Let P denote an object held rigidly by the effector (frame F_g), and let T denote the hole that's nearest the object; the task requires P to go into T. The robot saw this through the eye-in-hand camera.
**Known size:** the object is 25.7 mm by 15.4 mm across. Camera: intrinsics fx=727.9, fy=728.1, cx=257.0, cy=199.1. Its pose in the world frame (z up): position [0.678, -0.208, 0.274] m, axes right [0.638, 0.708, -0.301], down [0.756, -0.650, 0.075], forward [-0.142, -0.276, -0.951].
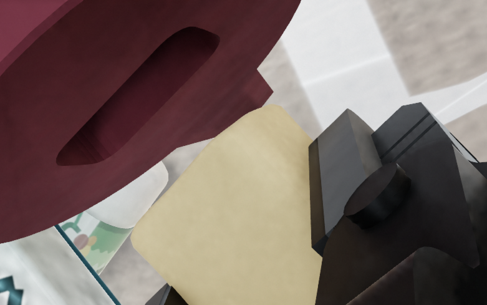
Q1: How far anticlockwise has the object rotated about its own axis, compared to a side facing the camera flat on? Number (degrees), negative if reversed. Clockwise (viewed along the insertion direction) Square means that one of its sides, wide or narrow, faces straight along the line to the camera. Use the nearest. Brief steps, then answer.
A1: Across its leading end, its midline runs from [147, 224] to [255, 102]
Square to the camera, that would run from [126, 232] to [268, 103]
So it's rolled about 33° anticlockwise
Answer: 33
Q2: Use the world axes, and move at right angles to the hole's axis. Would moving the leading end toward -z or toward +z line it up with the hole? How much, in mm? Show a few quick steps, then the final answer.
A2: Move to the right ≈ -0.2 mm, along [0.00, 0.95, -0.31]
Move away from the viewer ≈ 1.6 mm, along [0.00, -0.31, -0.95]
z: -0.2 × -0.31 + 1.6 × -0.95 = -1.5 mm
Answer: -z, 1.5 mm
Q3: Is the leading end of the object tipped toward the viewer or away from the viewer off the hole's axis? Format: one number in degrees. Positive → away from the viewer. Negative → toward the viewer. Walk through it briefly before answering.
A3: If it were straight, the object would be seen about 77° from end-on
It's seen about 80° from end-on
Its back end leans 80 - 77 = 3° away from the viewer, so its leading end points toward the viewer
Answer: -3
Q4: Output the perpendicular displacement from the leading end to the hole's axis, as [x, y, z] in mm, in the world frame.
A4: [0.0, -0.7, -1.5]
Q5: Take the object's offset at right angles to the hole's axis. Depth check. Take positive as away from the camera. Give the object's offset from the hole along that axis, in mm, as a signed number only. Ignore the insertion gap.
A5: -1.6
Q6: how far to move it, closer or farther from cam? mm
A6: farther, 1.6 mm
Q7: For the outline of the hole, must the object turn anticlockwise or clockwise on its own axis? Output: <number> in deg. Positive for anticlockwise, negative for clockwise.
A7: -16
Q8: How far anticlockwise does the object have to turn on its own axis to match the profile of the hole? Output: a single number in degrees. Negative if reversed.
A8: -16
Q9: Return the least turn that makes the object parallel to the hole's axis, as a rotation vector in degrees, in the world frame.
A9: [0, -4, -1]
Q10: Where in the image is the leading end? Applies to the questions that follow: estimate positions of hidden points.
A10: [197, 167]
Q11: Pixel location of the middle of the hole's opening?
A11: [139, 100]
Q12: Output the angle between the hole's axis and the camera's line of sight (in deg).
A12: 70°
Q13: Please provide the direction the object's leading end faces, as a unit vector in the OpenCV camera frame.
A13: [-0.67, -0.74, 0.09]
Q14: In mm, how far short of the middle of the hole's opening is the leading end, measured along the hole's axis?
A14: 12.7 mm
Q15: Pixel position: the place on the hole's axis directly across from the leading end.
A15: [198, 170]
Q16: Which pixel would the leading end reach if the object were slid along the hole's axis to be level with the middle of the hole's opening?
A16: [138, 96]
